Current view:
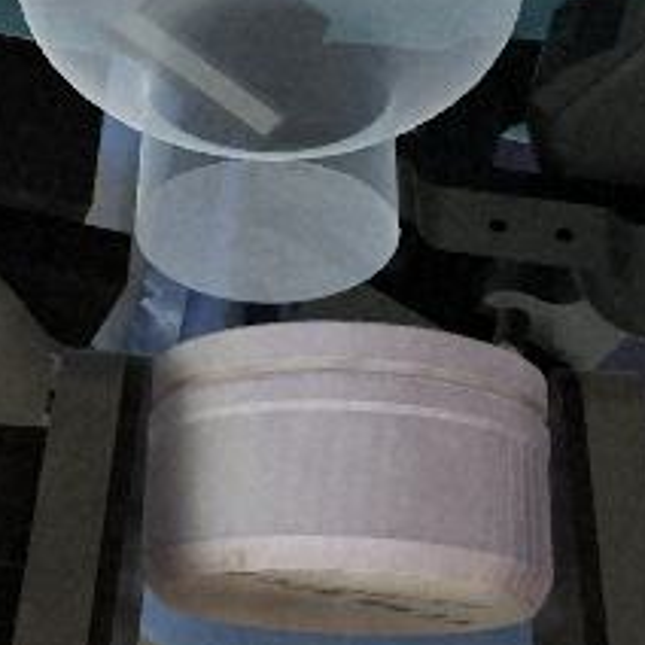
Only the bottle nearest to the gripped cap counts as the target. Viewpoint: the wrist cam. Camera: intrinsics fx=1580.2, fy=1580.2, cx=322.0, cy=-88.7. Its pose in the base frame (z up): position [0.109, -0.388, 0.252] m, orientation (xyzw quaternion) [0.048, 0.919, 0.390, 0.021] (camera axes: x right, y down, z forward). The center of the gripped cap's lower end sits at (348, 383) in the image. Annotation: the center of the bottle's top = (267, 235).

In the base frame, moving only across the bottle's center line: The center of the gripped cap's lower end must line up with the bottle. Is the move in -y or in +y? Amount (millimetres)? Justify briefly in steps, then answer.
Move right ≈ -7.4 mm, along [-0.99, 0.12, 0.00]
Move away from the camera ≈ 7.0 mm, along [0.12, 0.99, 0.00]
y: -7.4 × 0.12 + 7.0 × 0.99 = 6.0 mm
So: 6.0 mm +y

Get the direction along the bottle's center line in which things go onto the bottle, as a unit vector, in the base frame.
[0.00, 0.00, -1.00]

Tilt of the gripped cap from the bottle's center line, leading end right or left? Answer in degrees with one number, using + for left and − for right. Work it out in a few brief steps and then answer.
Leading end at (348, 383)
10 mm back along its center line: (345, 508)
If it were straight, that would be at (350, 500)
The difference has a component of 4.6 px left
At about 12.56 px/mm, that's 4.6 / 12.56 = 0.4 mm
Its tail end leans asin(0.4 / 10) = 2° that way, so its leading end points right
So: -2

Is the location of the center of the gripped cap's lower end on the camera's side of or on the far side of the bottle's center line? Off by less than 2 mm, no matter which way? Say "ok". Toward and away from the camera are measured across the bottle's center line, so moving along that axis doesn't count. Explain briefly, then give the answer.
Leading end at (348, 383), bottle at (267, 235)
Gap along the axis ≈ 18.8 mm
Pushed straight on, it lands at (346, 193)
Its miss has a component of 41.9 px towards the camera
Scale that way ≈ 5.96 px/mm
Offset = 41.9 / 5.96 = 7.0 mm
So: Camera's side

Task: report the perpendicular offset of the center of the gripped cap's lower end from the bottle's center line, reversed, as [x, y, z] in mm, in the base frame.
[8.1, 6.1, 0.0]

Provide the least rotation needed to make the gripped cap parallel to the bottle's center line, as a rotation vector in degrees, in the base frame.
[11, -3, 0]

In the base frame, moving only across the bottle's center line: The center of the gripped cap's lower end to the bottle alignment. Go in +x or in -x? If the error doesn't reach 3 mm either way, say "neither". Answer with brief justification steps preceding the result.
Move right ≈ -7.4 mm, along [-0.99, 0.12, 0.00]
Move away from the camera ≈ 7.0 mm, along [0.12, 0.99, 0.00]
x: -7.4 × -0.99 + 7.0 × 0.12 = 8.2 mm
So: +x

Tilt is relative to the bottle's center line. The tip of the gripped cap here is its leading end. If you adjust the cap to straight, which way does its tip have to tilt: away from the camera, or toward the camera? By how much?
Away from the camera, 11 degrees

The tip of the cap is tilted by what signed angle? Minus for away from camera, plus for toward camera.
+11°

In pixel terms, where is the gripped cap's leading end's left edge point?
(152, 374)

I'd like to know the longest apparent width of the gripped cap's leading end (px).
396

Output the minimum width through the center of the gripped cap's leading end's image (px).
114

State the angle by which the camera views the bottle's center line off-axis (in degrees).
58

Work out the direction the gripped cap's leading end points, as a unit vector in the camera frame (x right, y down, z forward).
[0.04, -0.84, 0.54]

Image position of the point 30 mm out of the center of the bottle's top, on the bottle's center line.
(258, 551)

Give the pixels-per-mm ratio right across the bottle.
10.5

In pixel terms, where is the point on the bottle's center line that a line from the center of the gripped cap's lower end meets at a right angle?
(261, 421)
